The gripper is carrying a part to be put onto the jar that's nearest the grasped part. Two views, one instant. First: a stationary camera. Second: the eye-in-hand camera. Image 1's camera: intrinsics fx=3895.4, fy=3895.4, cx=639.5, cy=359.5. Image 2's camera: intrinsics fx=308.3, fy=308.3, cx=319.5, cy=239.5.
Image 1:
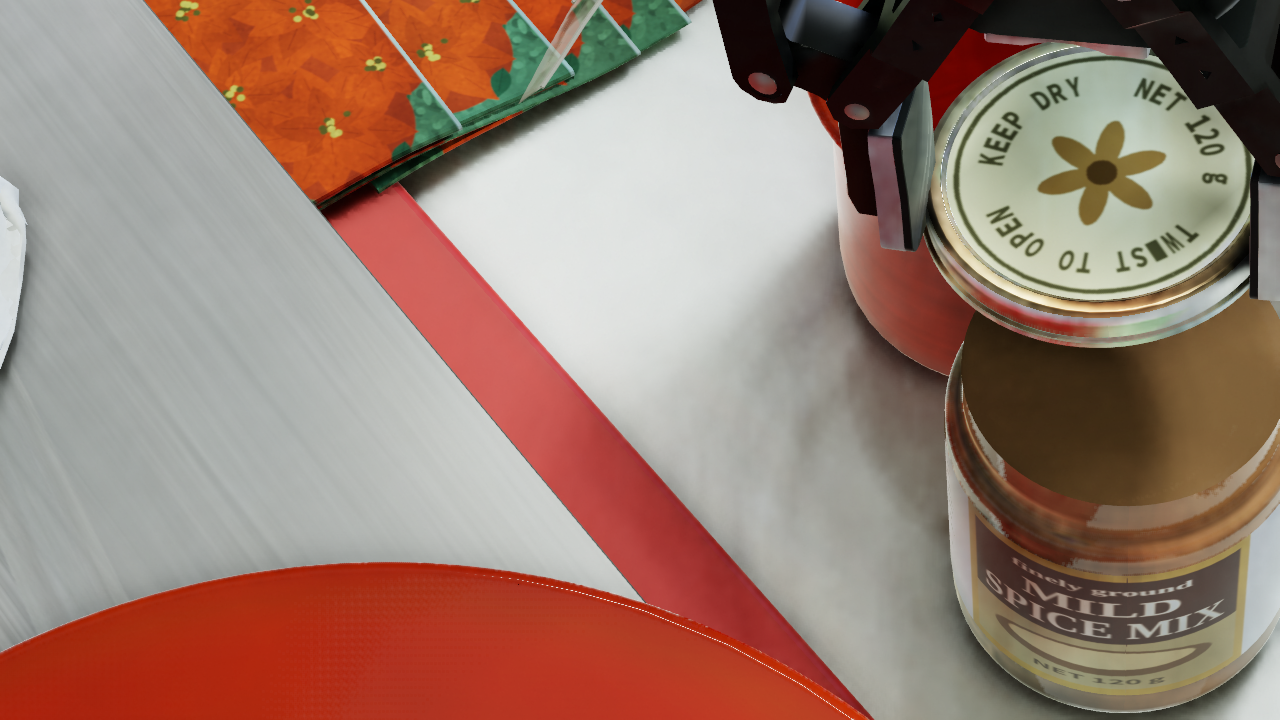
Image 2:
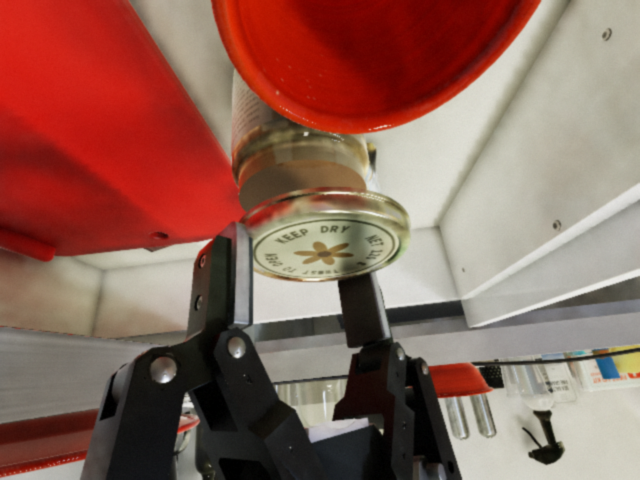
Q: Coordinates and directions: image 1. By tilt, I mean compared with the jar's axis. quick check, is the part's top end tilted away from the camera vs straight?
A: yes

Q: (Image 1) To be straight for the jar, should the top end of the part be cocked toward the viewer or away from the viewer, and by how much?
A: Toward the viewer, 2°

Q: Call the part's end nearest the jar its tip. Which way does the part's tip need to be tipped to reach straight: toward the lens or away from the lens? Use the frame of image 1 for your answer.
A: Away from the lens, by 2°.

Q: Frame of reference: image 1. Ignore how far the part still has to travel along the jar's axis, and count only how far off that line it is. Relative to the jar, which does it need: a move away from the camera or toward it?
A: toward

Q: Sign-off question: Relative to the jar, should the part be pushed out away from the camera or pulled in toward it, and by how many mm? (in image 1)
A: In toward the camera, 20.0 mm

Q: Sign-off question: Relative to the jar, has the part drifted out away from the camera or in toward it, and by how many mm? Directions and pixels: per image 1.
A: Out away from the camera, 20.0 mm

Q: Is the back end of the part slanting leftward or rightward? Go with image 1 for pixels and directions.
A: It slants leftward.

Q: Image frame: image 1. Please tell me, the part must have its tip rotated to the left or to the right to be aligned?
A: To the left.

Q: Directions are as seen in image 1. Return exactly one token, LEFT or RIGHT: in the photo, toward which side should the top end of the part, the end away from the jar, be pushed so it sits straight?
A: RIGHT

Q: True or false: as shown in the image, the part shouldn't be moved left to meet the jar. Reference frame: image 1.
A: True

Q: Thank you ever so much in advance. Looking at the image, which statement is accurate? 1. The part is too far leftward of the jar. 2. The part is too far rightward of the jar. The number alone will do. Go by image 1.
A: 1

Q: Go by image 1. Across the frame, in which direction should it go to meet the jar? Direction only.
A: right
